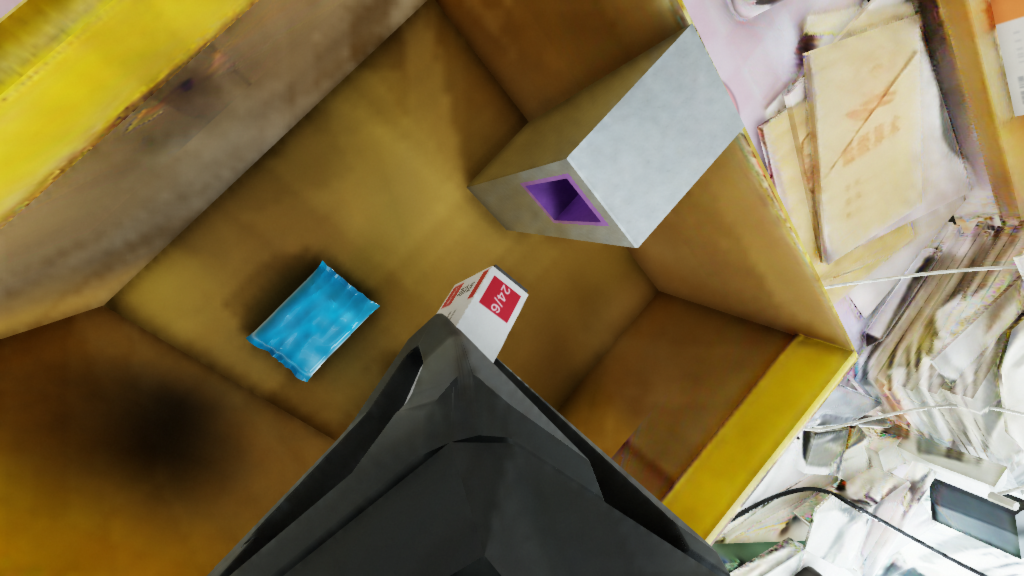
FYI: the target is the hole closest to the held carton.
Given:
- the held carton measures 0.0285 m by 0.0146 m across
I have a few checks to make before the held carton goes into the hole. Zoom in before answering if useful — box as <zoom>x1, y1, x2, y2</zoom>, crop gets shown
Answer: <zoom>440, 130, 650, 340</zoom>
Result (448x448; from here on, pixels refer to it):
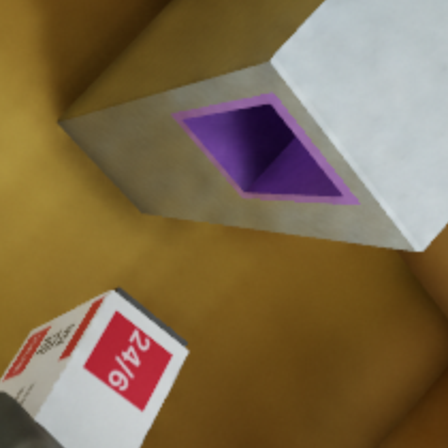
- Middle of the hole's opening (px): (255, 154)
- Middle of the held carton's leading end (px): (107, 334)
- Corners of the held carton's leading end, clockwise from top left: (34, 325), (115, 282), (193, 345), (101, 375)
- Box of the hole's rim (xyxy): [181, 103, 344, 197]
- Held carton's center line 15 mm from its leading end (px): (60, 414)
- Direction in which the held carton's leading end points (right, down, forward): [0.43, -0.78, 0.45]
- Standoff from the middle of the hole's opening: 35 mm
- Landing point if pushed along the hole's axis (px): (255, 174)
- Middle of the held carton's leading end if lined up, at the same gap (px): (99, 324)
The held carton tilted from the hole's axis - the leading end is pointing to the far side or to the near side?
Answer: Far side
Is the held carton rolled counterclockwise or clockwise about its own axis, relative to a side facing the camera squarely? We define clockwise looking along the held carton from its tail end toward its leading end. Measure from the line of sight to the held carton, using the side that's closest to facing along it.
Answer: Clockwise
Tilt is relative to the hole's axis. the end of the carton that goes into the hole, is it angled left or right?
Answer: left
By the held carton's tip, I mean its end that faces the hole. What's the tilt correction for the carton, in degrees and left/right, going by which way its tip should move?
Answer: 11° right
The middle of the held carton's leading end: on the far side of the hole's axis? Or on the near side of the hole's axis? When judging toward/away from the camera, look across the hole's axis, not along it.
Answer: Far side
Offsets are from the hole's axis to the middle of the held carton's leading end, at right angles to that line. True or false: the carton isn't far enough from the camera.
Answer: False
